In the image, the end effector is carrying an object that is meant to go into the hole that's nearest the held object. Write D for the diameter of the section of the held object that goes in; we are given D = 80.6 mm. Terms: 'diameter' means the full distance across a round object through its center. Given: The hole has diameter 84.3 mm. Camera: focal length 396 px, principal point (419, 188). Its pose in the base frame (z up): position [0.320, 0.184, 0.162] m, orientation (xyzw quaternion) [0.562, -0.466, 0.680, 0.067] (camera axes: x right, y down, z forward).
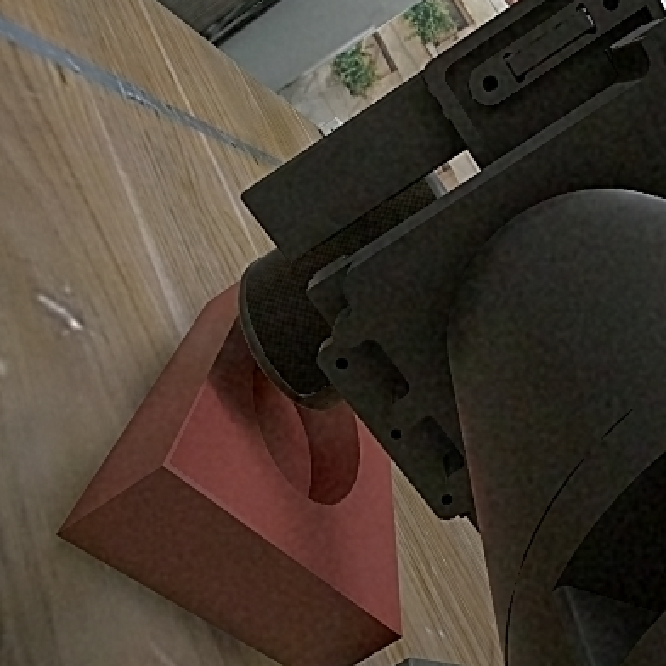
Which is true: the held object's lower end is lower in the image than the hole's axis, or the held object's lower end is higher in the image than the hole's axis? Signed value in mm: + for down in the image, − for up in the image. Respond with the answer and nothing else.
-37.3

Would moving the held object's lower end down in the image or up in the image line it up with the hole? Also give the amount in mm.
37.3 mm down

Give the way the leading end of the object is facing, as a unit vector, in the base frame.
[0.00, 0.02, -1.00]

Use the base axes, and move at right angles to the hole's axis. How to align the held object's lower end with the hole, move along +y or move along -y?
-y

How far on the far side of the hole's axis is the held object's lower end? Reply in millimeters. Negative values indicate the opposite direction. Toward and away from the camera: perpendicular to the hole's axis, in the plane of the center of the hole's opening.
-17.8

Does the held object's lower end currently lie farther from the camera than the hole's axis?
No

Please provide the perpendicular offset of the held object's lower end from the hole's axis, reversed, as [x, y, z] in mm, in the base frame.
[-22.2, -34.8, 0.0]

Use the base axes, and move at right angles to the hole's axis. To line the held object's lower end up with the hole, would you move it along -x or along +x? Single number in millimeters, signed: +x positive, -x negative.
-22.2

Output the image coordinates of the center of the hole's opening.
(312, 410)

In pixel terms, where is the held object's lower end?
(293, 332)

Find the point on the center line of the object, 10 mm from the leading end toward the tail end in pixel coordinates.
(310, 321)

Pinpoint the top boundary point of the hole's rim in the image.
(275, 337)

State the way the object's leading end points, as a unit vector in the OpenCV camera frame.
[-0.83, 0.55, 0.06]

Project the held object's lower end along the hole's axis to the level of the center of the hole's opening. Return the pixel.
(261, 354)

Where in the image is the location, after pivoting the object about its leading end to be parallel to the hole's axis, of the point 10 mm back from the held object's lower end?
(310, 321)
